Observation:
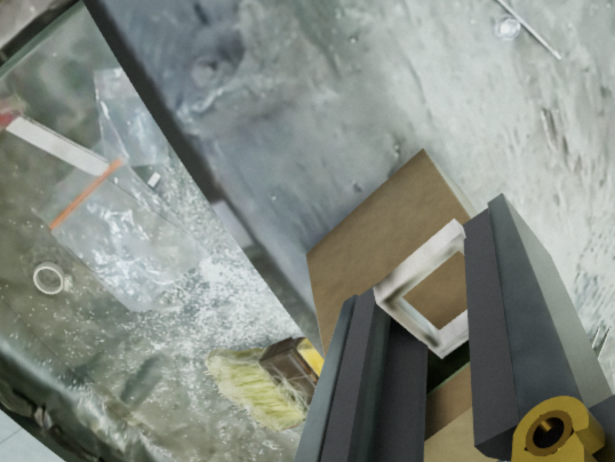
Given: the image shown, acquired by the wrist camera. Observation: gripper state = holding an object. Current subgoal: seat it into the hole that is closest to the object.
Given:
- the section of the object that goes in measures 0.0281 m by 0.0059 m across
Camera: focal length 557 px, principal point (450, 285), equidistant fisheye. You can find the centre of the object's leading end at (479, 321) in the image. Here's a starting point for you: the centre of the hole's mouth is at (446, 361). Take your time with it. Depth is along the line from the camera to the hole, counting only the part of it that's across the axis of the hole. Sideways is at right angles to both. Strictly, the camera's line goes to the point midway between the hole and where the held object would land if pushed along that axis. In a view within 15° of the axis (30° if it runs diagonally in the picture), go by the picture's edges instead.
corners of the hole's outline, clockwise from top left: (397, 383), (487, 312), (501, 336), (406, 409)
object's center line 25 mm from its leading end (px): (418, 271)
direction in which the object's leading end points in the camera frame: [0.60, 0.51, 0.62]
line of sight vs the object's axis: 47°

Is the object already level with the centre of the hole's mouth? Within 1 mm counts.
yes
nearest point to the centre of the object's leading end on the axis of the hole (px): (445, 360)
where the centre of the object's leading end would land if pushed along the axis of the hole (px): (480, 322)

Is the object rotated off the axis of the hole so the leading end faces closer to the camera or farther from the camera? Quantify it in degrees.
closer, 1°

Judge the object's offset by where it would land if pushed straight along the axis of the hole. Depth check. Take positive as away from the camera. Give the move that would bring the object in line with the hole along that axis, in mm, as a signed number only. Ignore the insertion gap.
+0.7

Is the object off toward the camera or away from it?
toward

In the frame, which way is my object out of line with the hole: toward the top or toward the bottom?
top

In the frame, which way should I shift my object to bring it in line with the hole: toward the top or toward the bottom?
bottom

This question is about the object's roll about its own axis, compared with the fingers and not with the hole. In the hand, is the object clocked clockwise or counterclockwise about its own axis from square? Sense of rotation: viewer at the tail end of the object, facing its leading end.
counterclockwise

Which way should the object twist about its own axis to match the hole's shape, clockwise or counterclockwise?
counterclockwise
